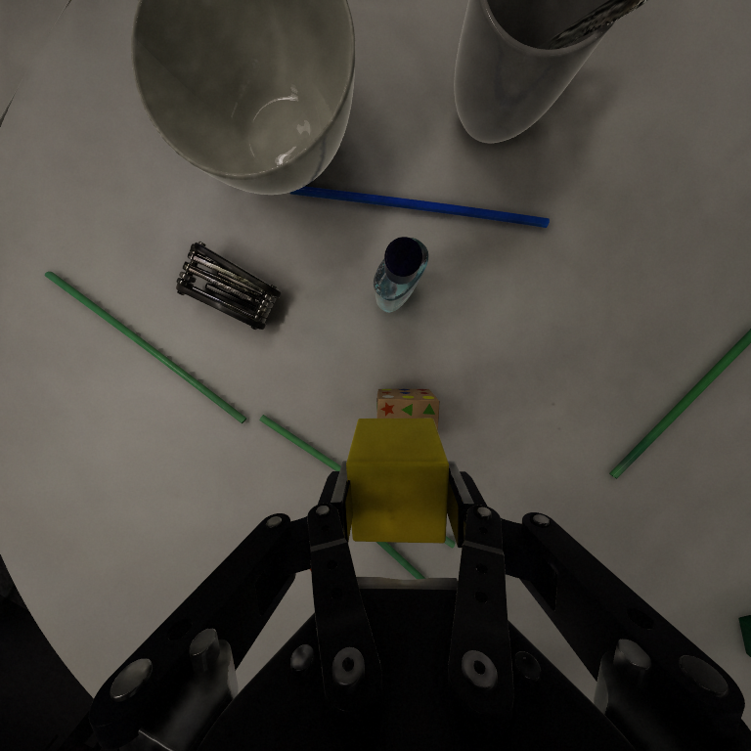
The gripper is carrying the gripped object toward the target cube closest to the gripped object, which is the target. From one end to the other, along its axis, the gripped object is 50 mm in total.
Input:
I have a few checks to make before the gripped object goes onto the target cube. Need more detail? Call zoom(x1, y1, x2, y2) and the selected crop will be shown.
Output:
zoom(310, 340, 500, 530)
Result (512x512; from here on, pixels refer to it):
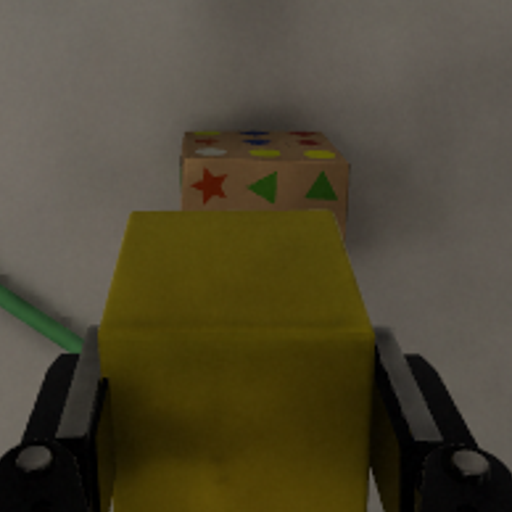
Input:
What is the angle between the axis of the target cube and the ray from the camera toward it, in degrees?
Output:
19°
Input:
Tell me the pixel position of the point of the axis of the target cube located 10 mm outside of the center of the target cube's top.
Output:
[265, 252]
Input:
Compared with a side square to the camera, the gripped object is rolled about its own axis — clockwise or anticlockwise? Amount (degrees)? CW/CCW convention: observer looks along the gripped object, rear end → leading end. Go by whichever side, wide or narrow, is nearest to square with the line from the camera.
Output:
Clockwise, 1°
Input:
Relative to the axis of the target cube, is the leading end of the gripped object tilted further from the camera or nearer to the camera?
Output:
Nearer
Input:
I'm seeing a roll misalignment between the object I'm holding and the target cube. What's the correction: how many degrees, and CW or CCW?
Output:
3° CW
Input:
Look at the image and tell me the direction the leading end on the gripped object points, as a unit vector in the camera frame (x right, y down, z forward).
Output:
[0.05, -0.30, 0.95]
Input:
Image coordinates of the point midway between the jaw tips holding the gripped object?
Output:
[232, 362]
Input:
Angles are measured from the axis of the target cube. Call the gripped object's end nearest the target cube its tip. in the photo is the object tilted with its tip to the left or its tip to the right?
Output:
right
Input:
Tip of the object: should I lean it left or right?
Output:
Left.
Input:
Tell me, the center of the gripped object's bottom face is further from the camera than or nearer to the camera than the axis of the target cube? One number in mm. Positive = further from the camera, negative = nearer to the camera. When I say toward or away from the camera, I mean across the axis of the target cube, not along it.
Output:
-6
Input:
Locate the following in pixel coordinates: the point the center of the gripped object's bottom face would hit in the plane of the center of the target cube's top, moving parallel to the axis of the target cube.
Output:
[226, 228]
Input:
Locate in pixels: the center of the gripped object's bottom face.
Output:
[232, 297]
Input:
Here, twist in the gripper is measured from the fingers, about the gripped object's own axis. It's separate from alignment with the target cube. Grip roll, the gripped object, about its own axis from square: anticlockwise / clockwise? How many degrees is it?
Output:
0°
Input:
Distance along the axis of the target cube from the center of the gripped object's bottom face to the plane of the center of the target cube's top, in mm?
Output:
Hard to tell at this size: about 37 to 63 mm. A closer look would help.
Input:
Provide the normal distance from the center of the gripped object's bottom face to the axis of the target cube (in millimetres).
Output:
13 mm
